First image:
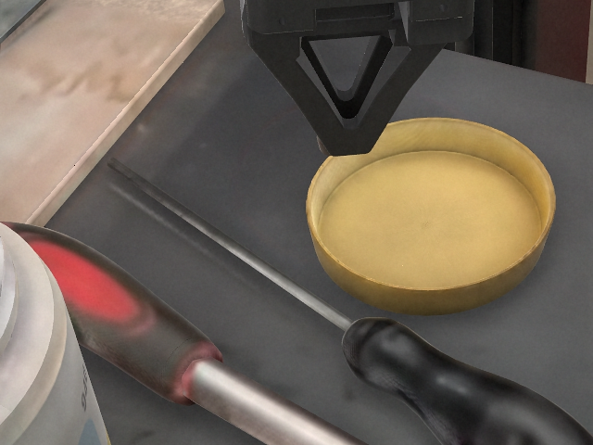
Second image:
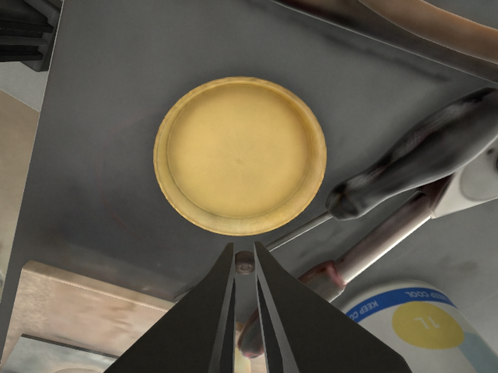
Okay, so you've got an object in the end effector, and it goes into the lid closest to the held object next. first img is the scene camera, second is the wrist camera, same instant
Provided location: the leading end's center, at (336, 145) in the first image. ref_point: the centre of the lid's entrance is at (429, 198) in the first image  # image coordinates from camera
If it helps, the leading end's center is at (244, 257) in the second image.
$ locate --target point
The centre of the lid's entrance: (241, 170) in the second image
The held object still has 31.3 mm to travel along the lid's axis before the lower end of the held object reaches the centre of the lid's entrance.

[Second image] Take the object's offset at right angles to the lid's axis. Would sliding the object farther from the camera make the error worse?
Yes
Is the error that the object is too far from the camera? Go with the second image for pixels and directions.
Yes
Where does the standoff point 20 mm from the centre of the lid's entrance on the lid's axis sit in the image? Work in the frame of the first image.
(427, 158)
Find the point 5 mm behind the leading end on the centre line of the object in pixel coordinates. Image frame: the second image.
(245, 266)
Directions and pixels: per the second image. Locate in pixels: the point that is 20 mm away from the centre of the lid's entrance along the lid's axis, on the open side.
(242, 188)
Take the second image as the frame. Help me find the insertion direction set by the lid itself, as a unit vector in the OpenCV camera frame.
[-0.05, -0.48, 0.87]
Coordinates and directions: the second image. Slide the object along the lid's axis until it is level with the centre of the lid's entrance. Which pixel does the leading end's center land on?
(242, 219)
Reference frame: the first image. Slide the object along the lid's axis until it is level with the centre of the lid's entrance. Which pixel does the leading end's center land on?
(342, 208)
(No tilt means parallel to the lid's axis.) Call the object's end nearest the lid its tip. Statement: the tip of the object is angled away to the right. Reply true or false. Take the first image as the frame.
true
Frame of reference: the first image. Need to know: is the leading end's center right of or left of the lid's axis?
left
